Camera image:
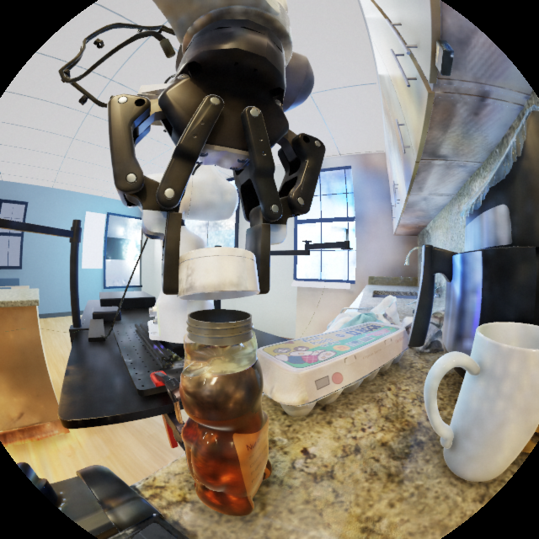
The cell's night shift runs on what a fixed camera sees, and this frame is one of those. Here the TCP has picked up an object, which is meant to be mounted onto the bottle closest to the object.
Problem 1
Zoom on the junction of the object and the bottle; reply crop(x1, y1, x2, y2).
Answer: crop(150, 240, 260, 350)
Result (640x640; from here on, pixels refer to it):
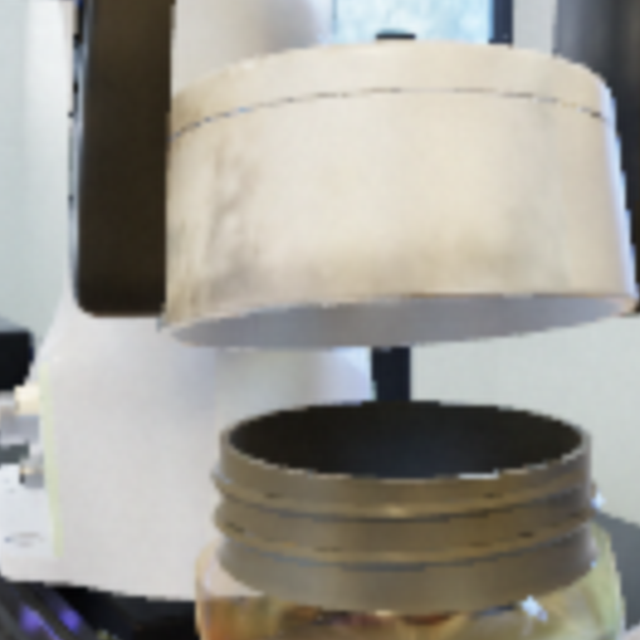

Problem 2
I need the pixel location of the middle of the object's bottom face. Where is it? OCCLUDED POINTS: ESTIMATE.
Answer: (397, 327)

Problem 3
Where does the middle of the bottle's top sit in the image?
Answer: (405, 435)

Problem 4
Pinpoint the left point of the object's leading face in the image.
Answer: (160, 339)

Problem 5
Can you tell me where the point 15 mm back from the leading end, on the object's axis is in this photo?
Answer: (387, 153)

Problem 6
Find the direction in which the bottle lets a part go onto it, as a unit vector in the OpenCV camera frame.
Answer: [-0.02, 1.00, 0.01]

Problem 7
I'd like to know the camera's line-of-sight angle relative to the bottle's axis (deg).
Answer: 78 degrees

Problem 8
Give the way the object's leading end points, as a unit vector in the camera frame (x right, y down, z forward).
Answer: [0.10, 0.97, -0.20]

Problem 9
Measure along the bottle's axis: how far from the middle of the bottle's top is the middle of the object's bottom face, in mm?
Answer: 10.1 mm

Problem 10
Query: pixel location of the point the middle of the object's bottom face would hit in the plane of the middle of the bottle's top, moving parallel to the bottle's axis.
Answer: (398, 443)

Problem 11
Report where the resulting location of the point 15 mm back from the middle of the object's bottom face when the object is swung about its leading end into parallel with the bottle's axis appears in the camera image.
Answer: (399, 148)

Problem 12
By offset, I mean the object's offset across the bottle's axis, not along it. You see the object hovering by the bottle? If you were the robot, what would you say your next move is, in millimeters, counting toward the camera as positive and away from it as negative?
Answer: -3.4 mm

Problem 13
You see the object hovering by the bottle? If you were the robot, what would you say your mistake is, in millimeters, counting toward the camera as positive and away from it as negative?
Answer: +3.4 mm

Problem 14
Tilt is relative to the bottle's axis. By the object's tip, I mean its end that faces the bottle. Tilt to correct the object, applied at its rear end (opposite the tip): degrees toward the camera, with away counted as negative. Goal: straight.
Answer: 13°

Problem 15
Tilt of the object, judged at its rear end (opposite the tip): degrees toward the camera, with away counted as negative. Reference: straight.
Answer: -13°

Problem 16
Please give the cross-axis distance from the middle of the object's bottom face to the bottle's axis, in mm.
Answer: 3.4 mm

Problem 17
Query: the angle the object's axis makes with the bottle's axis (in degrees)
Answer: 14 degrees
